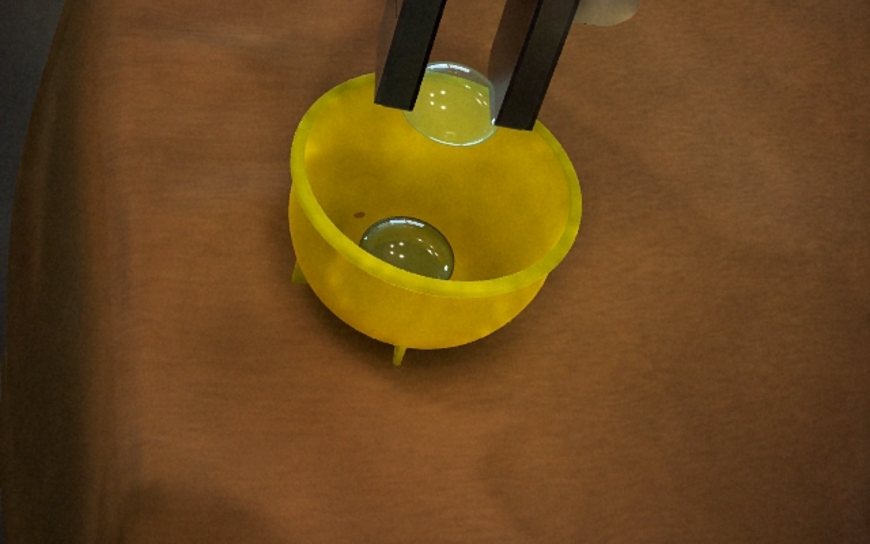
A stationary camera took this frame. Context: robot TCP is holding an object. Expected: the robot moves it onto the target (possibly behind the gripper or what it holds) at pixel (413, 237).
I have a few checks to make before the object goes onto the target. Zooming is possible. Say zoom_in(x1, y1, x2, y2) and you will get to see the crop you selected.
zoom_in(290, 30, 590, 330)
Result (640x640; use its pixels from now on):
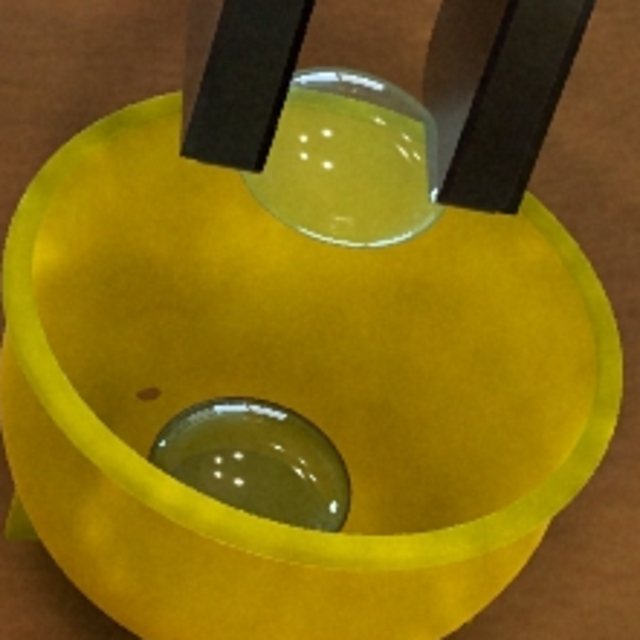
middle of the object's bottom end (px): [337, 177]
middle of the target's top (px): [263, 442]
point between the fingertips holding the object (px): [345, 118]
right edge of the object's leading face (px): [440, 214]
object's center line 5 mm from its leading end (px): [351, 140]
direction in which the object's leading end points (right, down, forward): [-0.25, 0.60, 0.76]
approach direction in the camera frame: [-0.23, 0.63, 0.74]
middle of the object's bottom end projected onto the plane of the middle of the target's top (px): [251, 427]
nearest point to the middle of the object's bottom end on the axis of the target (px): [350, 192]
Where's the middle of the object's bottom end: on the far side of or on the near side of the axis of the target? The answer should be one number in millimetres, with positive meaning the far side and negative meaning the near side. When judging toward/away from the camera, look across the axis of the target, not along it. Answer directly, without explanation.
1
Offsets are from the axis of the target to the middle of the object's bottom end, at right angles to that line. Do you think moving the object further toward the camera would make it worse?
No
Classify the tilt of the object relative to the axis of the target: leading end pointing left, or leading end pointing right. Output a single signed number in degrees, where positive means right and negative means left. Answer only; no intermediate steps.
-1.2
